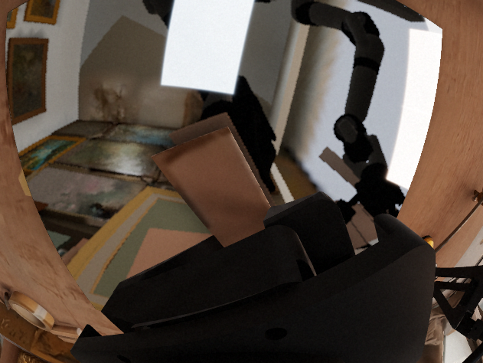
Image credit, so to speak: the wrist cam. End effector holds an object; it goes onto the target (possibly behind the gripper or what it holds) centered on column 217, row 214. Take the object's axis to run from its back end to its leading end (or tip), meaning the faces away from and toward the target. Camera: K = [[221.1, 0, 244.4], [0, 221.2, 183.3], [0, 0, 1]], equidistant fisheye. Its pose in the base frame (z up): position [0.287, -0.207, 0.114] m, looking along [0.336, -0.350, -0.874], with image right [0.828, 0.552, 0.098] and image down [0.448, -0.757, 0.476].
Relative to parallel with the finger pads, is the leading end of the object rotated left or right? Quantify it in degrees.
Can't tell exactly from this view: somewhere between 20° left and 22° right. A closer look or another angle would help.
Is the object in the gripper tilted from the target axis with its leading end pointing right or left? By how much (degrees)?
0°
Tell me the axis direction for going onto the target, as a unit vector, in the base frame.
[0.00, 0.00, -1.00]
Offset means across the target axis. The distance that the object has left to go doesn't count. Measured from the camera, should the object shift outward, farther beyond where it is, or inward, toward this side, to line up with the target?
Outward
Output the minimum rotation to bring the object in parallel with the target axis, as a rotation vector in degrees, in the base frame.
[2, 2, 0]
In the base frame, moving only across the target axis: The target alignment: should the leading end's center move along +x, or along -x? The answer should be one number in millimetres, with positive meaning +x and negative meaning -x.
-6.6
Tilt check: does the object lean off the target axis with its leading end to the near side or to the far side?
Far side
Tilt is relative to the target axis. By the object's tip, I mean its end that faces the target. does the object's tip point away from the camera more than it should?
yes
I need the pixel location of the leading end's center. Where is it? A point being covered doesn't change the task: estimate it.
(240, 220)
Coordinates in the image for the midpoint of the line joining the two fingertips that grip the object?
(248, 229)
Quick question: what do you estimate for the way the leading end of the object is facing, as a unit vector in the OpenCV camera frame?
[-0.09, -0.43, 0.90]
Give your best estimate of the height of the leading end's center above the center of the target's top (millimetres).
22.0
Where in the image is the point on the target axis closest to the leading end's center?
(217, 234)
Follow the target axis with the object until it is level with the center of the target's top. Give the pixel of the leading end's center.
(237, 201)
